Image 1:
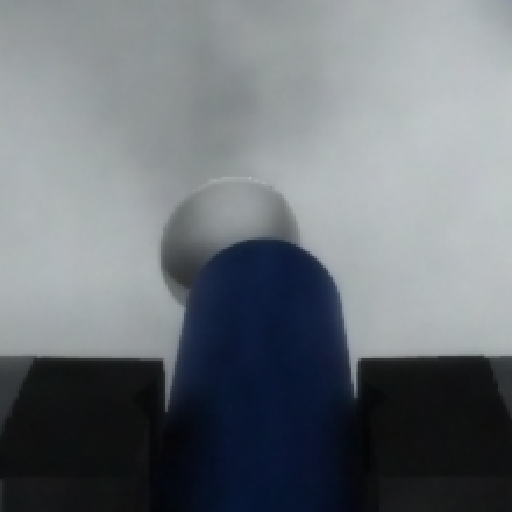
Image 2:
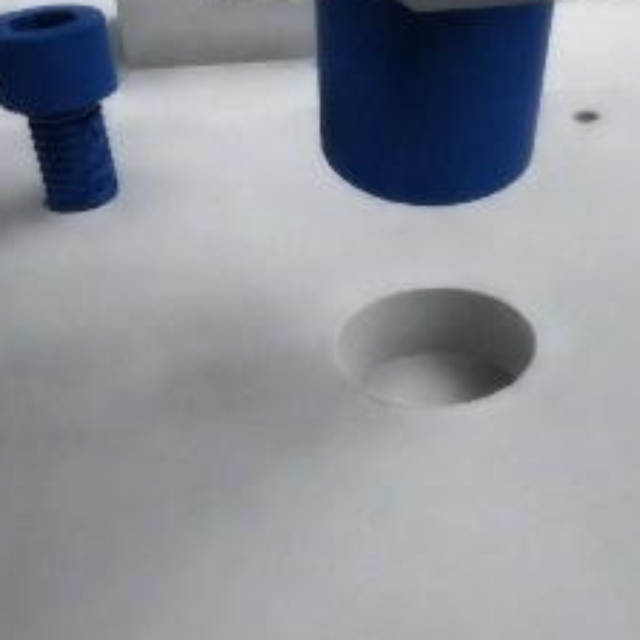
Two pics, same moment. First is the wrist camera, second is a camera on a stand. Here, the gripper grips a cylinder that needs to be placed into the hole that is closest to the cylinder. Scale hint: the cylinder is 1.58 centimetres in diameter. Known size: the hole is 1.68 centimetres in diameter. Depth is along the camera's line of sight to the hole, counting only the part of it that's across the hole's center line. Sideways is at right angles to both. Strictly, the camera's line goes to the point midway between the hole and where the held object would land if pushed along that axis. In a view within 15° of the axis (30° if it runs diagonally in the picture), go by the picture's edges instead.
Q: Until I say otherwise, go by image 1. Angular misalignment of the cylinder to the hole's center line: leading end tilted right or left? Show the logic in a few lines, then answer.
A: Leading end at (264,314)
20 mm back along its center line: (261,429)
If it were straight, that would be at (315,418)
The difference has a component of 53.3 px left
At about 12.61 px/mm, that's 53.3 / 12.61 = 4.2 mm
Its tail end leans asin(4.2 / 20) = 12° that way, so its leading end points right
Answer: Right
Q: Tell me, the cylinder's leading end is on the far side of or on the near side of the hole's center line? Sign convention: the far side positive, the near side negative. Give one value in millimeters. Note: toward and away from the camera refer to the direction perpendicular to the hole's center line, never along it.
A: 0.0
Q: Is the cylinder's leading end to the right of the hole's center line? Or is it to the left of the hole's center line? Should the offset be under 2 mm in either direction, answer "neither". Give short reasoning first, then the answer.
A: Leading end at (264,314), hole at (231,249)
Gap along the axis ≈ 18.0 mm
Pushed straight in, it lands at (231,249)
Its miss has a component of 0.3 px right
Scale that way ≈ 8.69 px/mm
Offset = 0.3 / 8.69 = 0.0 mm
Answer: neither
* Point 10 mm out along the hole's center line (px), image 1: (248,282)
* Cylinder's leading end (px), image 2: (426,143)
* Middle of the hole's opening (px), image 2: (434,340)
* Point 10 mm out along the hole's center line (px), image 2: (430,237)
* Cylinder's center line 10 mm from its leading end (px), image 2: (432,23)
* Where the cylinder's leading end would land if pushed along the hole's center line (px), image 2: (434,340)
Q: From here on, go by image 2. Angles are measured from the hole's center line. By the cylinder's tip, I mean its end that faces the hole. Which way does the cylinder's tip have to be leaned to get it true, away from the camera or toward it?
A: Toward
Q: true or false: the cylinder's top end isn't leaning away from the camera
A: true
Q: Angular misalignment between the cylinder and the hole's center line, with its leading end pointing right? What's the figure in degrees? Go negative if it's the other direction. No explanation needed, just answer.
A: -4
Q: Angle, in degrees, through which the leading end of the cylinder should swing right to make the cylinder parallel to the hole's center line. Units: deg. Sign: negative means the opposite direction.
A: +4
